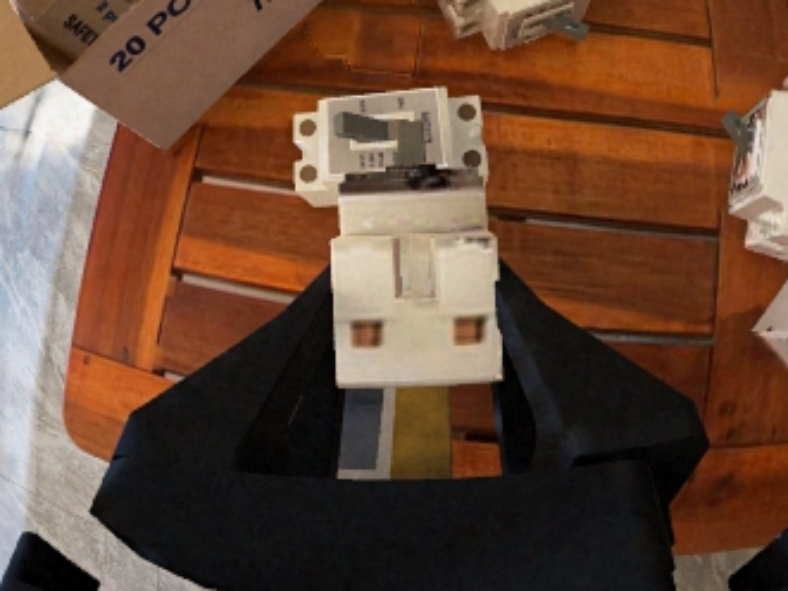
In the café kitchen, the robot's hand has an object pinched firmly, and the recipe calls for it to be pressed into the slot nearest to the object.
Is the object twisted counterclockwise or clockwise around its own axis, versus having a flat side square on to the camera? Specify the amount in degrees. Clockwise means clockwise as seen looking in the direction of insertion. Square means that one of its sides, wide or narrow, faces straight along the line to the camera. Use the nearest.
clockwise, 1°

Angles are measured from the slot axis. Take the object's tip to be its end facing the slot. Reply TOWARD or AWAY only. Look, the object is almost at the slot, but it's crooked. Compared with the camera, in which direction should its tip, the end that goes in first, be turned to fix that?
AWAY

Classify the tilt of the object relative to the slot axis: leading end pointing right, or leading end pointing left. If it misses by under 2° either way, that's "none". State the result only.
none

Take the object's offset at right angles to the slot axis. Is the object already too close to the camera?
Yes

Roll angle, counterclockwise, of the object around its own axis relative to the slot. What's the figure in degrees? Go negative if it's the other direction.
1
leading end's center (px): (422, 341)
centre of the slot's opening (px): (330, 388)
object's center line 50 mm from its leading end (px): (412, 167)
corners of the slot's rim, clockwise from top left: (301, 332), (396, 332), (374, 470), (235, 460)
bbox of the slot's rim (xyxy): [235, 332, 396, 470]
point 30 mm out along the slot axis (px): (321, 303)
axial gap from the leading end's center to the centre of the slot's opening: 21 mm
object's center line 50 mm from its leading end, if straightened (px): (415, 169)
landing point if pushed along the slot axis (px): (423, 400)
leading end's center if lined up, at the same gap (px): (324, 331)
